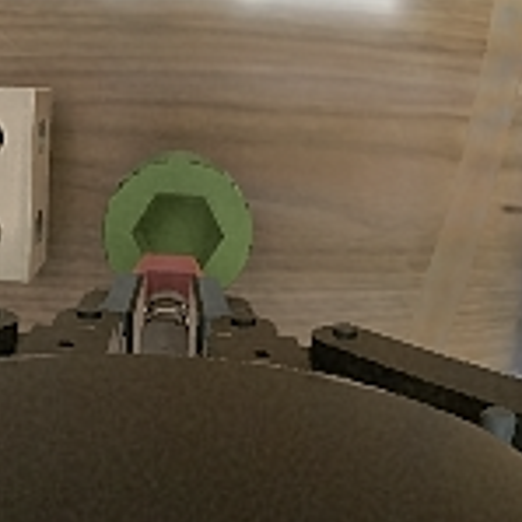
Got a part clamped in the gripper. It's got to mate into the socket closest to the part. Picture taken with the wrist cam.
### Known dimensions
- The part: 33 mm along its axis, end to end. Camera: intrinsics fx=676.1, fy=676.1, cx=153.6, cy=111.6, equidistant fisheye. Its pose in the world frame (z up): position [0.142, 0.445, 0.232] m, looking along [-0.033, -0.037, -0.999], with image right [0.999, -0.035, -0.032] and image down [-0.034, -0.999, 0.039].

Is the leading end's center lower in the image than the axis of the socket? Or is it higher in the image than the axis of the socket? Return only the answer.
lower

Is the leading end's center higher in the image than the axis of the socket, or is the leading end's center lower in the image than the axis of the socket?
lower

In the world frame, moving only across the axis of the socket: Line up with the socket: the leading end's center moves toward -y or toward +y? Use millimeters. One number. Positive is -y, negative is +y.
-11.2

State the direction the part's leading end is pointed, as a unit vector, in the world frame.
[0.01, 0.09, -1.00]

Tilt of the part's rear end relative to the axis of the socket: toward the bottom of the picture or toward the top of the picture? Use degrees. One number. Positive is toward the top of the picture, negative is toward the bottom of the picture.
-5

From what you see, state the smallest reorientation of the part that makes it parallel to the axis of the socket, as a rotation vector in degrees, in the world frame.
[-5, 1, 0]

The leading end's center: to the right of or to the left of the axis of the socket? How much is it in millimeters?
left, 2.8 mm

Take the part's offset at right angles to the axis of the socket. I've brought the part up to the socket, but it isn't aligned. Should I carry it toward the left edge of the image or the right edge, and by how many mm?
The right edge, 2.8 mm
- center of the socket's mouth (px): (177,234)
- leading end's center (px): (167,292)
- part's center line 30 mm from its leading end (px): (164,341)
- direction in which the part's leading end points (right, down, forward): [0.04, -0.13, 0.99]
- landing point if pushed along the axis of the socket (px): (168,270)
